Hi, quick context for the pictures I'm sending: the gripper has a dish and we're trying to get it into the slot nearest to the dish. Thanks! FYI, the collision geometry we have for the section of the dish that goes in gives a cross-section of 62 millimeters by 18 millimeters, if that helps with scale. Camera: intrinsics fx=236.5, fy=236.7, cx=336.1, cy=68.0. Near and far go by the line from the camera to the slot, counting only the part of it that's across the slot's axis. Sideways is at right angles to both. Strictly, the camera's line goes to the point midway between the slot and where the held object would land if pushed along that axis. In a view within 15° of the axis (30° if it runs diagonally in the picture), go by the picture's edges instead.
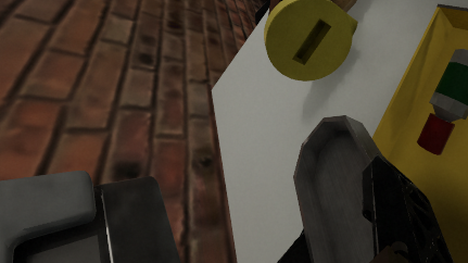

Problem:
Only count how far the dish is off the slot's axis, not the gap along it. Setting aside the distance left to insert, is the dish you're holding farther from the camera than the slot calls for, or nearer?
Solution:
Farther
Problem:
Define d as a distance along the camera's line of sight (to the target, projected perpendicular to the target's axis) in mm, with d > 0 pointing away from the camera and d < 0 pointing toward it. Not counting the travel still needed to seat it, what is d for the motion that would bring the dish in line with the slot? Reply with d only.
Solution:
-3.0
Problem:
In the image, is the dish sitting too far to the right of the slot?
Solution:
No
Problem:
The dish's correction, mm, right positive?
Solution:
34.2 mm
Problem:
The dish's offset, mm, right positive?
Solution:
-34.2 mm
